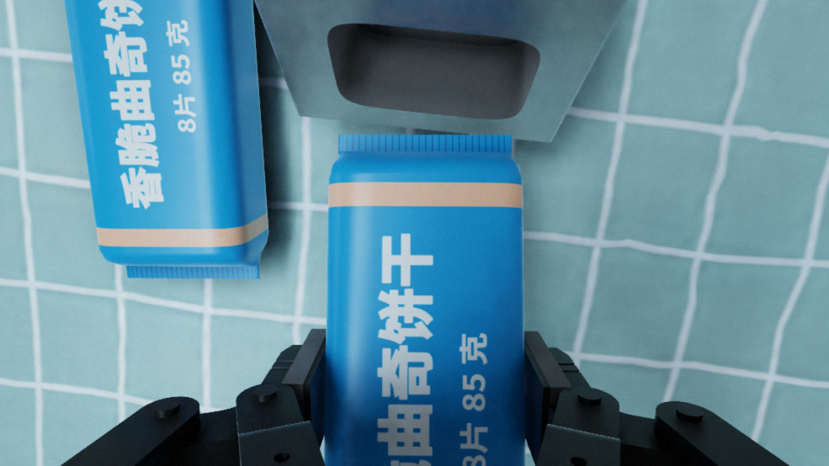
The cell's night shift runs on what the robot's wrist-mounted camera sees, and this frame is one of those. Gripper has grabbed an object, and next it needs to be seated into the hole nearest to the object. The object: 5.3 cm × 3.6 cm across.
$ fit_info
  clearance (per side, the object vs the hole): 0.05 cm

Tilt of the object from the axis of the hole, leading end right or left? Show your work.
Leading end at [425, 135]
50 mm back along its center line: [424, 306]
If it were straight, that would be at [404, 302]
The difference has a component of 21.2 px right
At about 3.64 px/mm, that's 21.2 / 3.64 = 5.8 mm
Its back end leans asin(5.8 / 50) = 7° that way, so its leading end points left
Answer: Left
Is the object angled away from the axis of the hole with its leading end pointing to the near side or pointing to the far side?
Near side
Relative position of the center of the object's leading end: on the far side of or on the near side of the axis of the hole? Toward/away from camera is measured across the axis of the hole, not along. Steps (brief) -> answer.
Leading end at [425, 135], hole at [431, 77]
Gap along the axis ≈ 8.9 mm
Pushed straight in, it lands at [428, 108]
Its miss has a component of 31.8 px to the far side
Scale that way ≈ 2.0 px/mm
Offset = 31.8 / 2.0 = 15.9 mm
Answer: Far side
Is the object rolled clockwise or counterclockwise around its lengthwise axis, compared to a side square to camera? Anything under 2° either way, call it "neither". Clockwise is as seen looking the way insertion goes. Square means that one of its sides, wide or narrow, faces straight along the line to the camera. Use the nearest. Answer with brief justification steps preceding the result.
Across its leading end, its midline runs from [344, 134] to [506, 135]
Square to the camera, that would run from [344, 135] to [506, 135]
So it's rolled about 1° clockwise
Answer: neither
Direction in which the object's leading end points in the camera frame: [0.01, -1.00, 0.07]
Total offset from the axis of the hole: 15.9 mm
